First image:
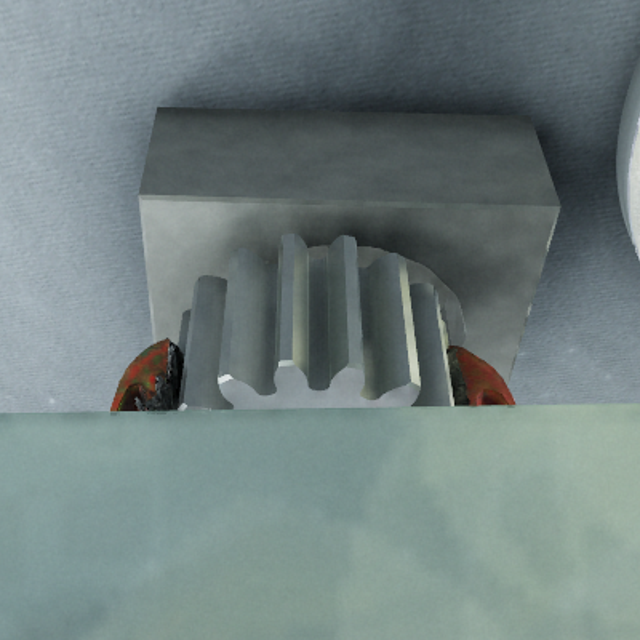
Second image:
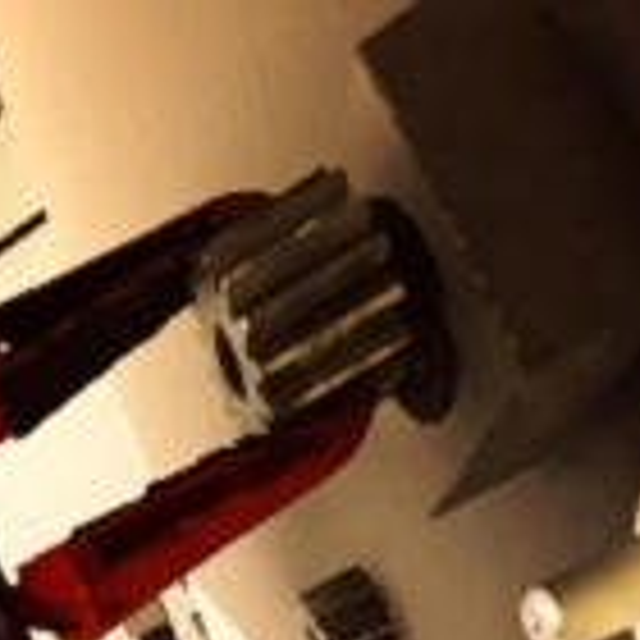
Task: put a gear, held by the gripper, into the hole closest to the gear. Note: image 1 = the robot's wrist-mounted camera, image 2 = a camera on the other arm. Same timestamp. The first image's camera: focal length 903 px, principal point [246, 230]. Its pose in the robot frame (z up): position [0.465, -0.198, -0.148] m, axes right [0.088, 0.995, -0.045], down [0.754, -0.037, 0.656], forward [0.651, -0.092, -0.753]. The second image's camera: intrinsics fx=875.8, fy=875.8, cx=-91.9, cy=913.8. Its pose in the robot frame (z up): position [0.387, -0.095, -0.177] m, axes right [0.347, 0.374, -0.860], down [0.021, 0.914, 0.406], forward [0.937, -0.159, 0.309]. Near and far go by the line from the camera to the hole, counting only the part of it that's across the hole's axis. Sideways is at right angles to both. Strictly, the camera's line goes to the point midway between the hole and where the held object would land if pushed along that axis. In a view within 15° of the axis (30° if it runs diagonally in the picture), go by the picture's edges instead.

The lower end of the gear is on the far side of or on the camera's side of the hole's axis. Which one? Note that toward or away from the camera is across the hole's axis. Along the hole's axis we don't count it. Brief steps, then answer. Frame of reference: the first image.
The first image: leading end at [312, 327], hole at [337, 338]
The second image: leading end at [358, 285], hole at [401, 317]
Let g be the gap along the axis, d the offset away from the first image's camera, and s the offset to the right in the first image
s ≈ -4.3 mm
In the first image it looks -2.0 mm out along the axis: 0.74 g + 0.67 d + 0.01 s = -2.0
In the second image it looks 4.8 mm out along the axis: 0.94 g + 0.3 d - 0.15 s = 4.8
Solving: g = 8.3 mm, d = -12.1 mm
Answer: Camera's side
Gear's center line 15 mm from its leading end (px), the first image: [312, 400]
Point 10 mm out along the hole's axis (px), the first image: [339, 382]
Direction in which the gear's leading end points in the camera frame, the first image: [0.05, -0.66, 0.75]
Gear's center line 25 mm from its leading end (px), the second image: [232, 362]
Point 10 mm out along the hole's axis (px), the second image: [351, 347]
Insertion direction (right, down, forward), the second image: [0.86, -0.41, -0.31]
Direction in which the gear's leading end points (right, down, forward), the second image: [0.86, -0.40, -0.31]
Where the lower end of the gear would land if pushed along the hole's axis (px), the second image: [402, 258]
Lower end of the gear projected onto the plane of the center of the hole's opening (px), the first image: [311, 291]
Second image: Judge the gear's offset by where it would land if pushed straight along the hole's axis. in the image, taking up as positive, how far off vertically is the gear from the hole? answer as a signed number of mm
+9.3 mm
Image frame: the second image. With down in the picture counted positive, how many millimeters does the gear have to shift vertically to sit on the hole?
9.3 mm
